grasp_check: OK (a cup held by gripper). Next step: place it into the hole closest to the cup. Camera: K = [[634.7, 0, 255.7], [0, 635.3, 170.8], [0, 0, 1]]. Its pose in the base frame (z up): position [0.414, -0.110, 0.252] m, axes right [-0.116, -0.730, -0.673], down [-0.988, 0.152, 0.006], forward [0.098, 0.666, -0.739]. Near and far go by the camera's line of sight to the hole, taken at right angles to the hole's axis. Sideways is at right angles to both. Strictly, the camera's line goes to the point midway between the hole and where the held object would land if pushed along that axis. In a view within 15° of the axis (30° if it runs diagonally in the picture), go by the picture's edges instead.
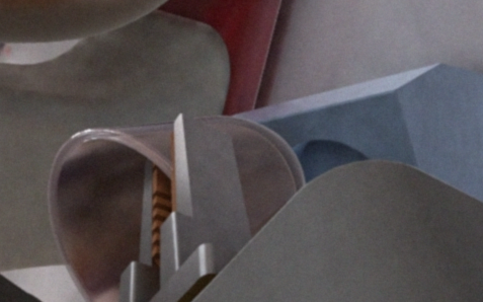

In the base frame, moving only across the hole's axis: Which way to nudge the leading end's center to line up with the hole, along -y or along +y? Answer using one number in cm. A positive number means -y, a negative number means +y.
0.9

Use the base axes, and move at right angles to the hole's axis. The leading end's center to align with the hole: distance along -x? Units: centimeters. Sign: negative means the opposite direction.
2.2

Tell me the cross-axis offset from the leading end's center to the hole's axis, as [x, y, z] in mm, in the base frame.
[-22.1, -8.7, -8.1]

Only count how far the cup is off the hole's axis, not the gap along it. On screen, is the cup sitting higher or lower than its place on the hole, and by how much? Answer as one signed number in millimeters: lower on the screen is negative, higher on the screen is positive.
+25 mm

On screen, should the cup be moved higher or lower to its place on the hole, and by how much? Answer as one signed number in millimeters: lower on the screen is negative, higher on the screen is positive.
-25 mm

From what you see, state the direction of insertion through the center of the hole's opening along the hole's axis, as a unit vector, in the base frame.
[0.34, 0.00, -0.94]
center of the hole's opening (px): [332, 210]
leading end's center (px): [259, 176]
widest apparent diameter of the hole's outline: 150 px
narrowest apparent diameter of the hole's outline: 115 px
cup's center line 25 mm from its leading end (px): [213, 202]
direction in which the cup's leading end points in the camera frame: [0.60, -0.34, 0.73]
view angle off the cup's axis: 43.3 deg
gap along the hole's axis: 2.2 cm
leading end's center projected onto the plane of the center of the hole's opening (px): [294, 155]
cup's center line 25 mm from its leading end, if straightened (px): [214, 203]
